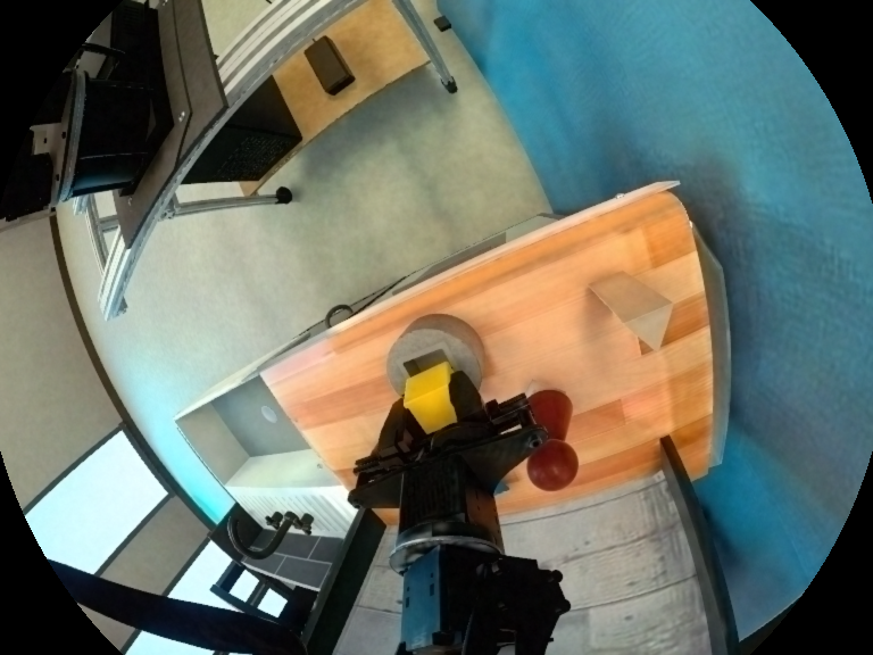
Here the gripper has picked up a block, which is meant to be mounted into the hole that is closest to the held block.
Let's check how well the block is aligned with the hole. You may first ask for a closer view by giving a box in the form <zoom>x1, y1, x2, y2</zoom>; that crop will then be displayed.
<zoom>400, 290, 540, 430</zoom>
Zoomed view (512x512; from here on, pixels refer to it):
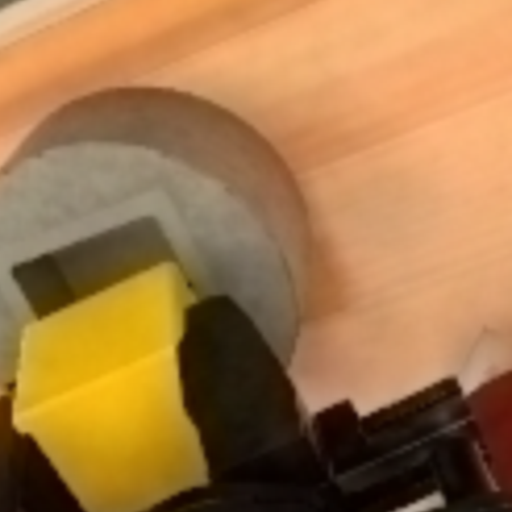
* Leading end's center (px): (135, 355)
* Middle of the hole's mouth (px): (117, 311)
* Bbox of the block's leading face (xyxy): [21, 255, 245, 445]
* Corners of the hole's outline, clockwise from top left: (7, 267), (153, 212), (228, 353), (85, 399)
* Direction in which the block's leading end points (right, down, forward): [-0.01, -0.36, 0.93]
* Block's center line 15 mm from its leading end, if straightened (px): (115, 403)
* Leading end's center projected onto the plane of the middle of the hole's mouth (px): (141, 340)
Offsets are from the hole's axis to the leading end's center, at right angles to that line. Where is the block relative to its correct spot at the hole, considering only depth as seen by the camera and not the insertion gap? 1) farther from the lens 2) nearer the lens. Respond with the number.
1
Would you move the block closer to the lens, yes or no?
Yes
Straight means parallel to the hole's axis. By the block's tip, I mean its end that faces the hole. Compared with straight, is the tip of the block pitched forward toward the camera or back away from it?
The tip is pitched back away from the camera.
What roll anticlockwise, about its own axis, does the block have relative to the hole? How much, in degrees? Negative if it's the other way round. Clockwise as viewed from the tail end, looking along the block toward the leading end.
0
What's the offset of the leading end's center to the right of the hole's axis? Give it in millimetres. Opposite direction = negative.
6.0
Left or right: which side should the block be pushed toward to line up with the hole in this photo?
left
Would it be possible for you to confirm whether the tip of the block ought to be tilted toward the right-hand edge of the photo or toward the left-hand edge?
It ought to be tilted toward the right-hand edge.
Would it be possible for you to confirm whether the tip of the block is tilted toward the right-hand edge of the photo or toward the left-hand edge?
It is tilted toward the left-hand edge.
